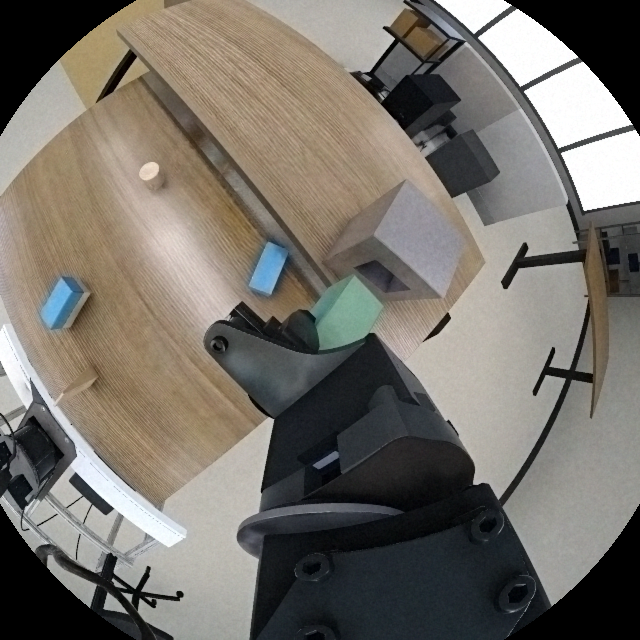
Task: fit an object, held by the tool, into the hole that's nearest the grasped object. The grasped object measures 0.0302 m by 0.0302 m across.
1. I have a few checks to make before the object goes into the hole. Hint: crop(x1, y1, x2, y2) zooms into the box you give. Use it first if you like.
crop(280, 180, 450, 350)
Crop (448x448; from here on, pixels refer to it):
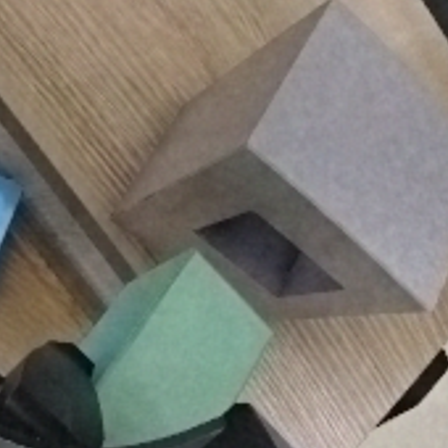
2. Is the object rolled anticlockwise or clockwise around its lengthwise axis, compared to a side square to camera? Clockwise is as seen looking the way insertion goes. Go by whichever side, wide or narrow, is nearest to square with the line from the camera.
Clockwise
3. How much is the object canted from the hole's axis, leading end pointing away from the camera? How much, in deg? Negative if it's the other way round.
19
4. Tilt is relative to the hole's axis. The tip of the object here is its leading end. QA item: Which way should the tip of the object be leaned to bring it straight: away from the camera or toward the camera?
The tip should be leaned 19° toward the camera.
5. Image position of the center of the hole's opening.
(266,258)
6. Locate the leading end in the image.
(200,305)
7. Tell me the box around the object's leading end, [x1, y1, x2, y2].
[128, 243, 277, 357]
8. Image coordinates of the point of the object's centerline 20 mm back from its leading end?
(163,361)
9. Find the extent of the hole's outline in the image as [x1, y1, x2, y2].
[191, 209, 346, 297]
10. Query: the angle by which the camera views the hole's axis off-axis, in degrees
67
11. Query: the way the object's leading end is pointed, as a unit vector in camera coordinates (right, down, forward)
[0.52, -0.72, 0.46]
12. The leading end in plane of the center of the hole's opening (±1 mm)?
No
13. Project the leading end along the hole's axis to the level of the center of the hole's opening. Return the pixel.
(236,241)
